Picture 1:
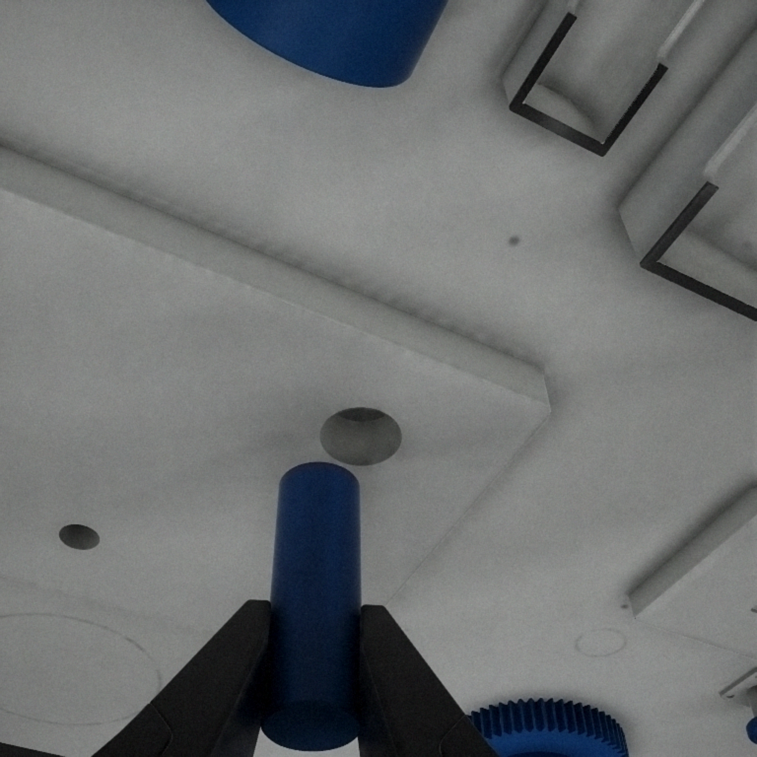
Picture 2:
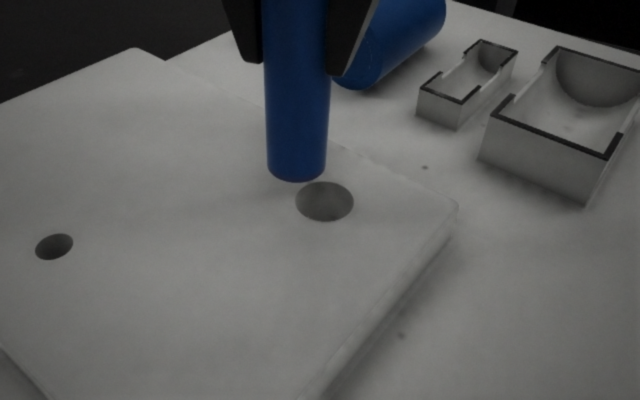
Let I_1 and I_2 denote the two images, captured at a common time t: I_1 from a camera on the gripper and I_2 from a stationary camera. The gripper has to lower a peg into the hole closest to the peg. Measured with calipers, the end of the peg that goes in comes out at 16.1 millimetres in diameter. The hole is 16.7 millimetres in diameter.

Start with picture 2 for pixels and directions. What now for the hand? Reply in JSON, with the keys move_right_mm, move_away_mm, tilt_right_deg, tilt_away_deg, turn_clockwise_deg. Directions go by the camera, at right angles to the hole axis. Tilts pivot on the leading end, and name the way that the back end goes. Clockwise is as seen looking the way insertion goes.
{"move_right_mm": 8.0, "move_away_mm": -0.5, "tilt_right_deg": -1, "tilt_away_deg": 1, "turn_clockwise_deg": 0}
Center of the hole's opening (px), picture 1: (360, 437)
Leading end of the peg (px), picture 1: (319, 487)
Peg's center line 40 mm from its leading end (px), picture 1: (311, 672)
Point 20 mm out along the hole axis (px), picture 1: (359, 511)
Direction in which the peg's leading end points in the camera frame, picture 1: [-0.01, -0.67, 0.75]
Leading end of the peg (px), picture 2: (296, 164)
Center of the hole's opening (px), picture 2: (324, 200)
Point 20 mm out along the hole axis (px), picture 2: (326, 144)
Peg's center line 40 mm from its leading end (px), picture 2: (296, 23)
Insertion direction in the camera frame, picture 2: [-0.03, 0.73, 0.68]
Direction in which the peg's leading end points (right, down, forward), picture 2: [-0.03, 0.72, 0.70]
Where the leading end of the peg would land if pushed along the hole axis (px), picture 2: (296, 198)
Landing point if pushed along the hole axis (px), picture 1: (322, 441)
